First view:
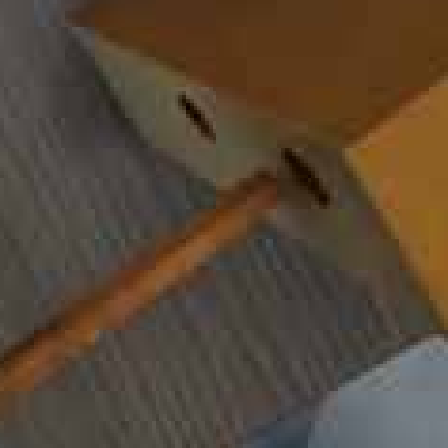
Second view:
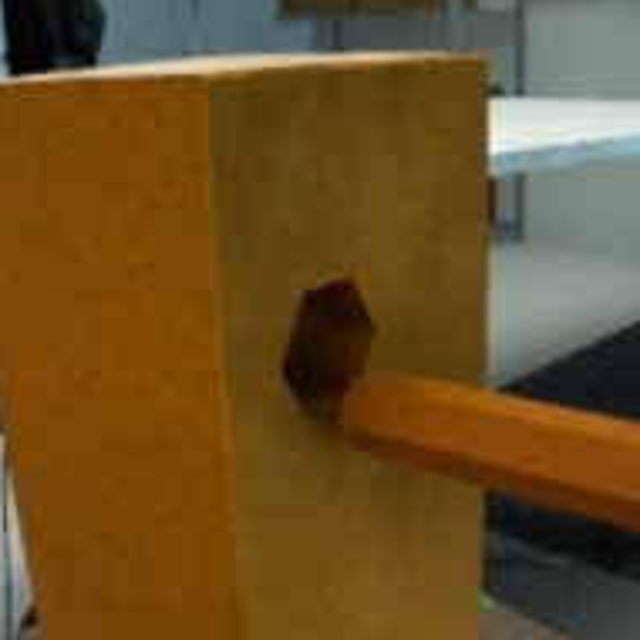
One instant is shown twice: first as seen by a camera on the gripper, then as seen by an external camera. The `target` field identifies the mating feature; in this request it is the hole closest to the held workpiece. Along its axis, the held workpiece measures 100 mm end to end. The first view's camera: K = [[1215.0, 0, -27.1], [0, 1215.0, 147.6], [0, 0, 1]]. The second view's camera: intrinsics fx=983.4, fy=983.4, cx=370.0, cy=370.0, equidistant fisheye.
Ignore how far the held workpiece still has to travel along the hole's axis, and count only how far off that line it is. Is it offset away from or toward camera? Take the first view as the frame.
Away

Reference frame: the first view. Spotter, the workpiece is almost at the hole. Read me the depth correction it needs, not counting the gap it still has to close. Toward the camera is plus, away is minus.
+3.9 mm
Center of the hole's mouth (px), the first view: (305, 177)
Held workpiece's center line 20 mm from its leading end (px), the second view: (563, 454)
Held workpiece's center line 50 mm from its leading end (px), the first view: (26, 366)
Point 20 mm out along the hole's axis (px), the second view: (530, 399)
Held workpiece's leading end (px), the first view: (275, 182)
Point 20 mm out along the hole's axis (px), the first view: (204, 252)
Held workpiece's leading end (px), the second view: (361, 407)

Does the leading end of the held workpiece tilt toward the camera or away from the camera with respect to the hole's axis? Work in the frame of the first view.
Away
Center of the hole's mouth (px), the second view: (330, 349)

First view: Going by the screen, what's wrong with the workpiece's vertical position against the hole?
It's high
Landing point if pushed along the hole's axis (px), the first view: (292, 169)
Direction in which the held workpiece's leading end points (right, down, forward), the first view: [0.81, -0.58, 0.08]
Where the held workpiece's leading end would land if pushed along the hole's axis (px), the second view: (330, 398)

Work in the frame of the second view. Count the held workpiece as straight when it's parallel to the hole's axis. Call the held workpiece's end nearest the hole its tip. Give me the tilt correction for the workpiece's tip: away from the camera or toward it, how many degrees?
Toward the camera, 3°

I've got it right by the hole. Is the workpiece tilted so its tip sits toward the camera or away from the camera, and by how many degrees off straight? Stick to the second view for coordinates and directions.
Tip away from the camera, 3°
